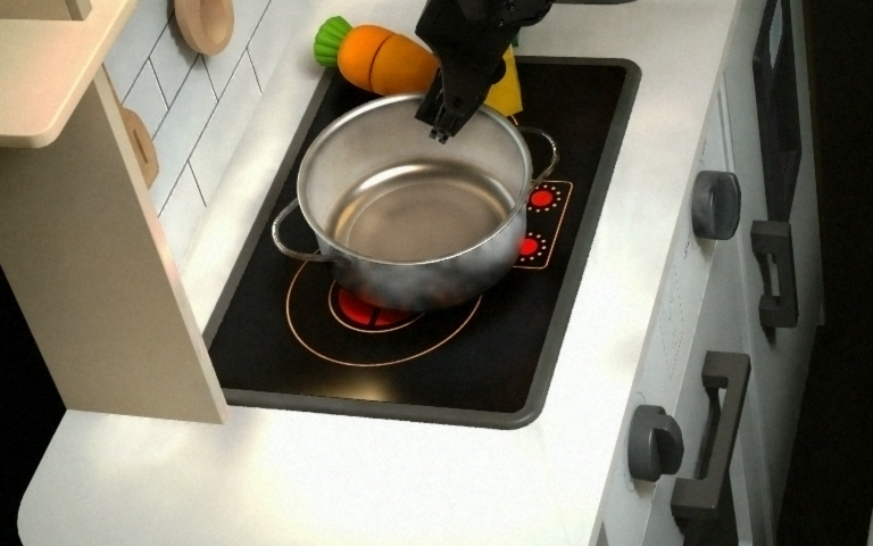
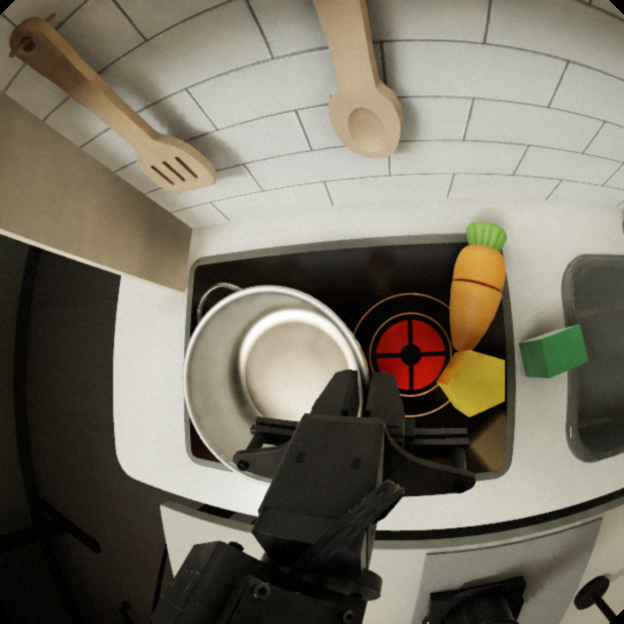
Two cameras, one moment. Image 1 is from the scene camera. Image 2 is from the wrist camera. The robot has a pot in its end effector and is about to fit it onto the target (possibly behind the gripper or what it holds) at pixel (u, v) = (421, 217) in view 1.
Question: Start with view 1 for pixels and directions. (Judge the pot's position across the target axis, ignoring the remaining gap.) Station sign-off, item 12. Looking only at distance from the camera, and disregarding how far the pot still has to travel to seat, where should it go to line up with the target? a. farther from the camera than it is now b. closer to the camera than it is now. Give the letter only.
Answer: a
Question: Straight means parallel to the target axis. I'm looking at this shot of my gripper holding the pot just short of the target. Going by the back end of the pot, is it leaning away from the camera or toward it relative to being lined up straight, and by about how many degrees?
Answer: Toward the camera, 6°
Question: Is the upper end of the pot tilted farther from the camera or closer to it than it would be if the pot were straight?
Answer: closer
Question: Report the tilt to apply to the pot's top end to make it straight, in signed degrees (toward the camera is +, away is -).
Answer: -6°
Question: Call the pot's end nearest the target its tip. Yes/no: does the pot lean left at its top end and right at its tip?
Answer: no
